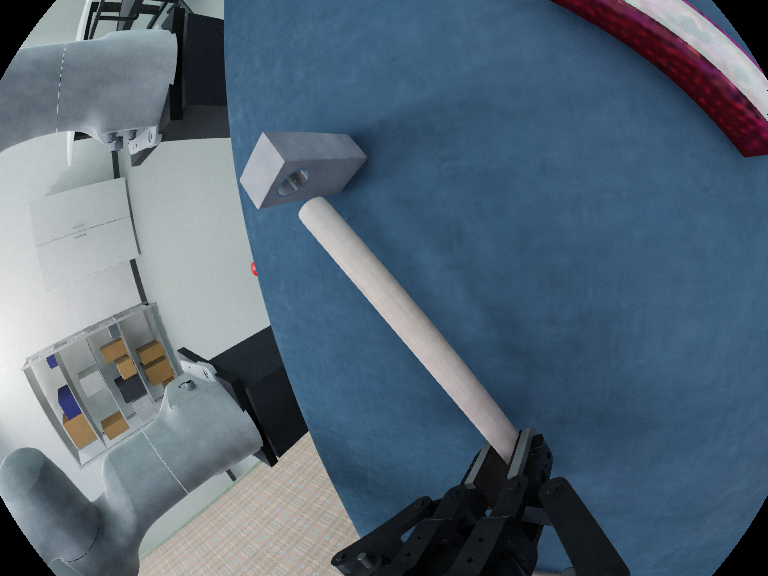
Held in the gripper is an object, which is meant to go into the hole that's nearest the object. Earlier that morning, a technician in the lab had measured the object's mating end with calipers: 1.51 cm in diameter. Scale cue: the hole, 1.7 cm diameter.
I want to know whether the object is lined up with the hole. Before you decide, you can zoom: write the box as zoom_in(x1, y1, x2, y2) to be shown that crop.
zoom_in(240, 110, 420, 290)
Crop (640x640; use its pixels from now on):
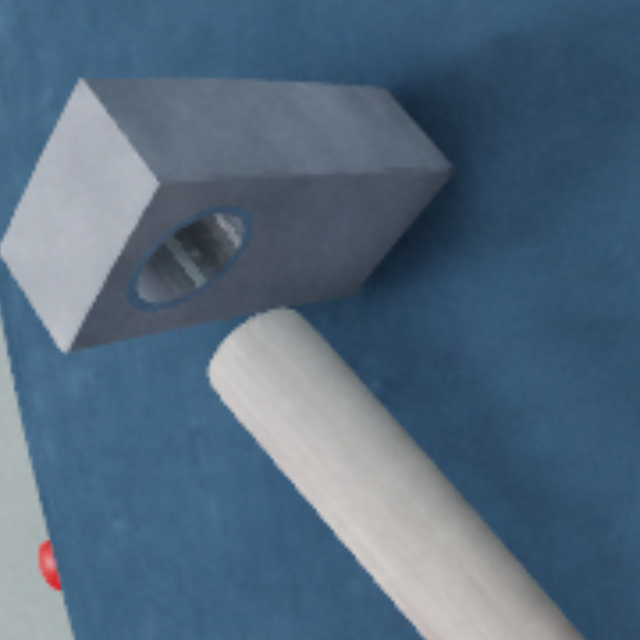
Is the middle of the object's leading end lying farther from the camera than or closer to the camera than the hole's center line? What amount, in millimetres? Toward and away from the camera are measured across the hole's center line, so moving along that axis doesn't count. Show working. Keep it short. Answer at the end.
Leading end at (246, 339), hole at (190, 259)
Gap along the axis ≈ 15.6 mm
Pushed straight in, it lands at (185, 254)
Its miss has a component of 7.1 px closer to the camera
Scale that way ≈ 3.47 px/mm
Offset = 7.1 / 3.47 = 2.0 mm
Final answer: 2.0 mm closer
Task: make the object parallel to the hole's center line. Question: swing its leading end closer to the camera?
No
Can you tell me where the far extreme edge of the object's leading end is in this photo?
(257, 353)
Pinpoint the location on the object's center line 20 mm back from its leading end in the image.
(341, 454)
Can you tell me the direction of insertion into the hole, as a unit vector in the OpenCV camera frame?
[-0.60, -0.80, 0.04]
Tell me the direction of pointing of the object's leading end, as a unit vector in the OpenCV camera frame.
[-0.64, -0.77, -0.02]
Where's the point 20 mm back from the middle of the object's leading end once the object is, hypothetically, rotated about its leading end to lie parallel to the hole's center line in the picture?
(334, 458)
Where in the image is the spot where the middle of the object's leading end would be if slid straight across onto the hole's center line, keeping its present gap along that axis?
(252, 342)
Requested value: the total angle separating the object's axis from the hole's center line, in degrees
4
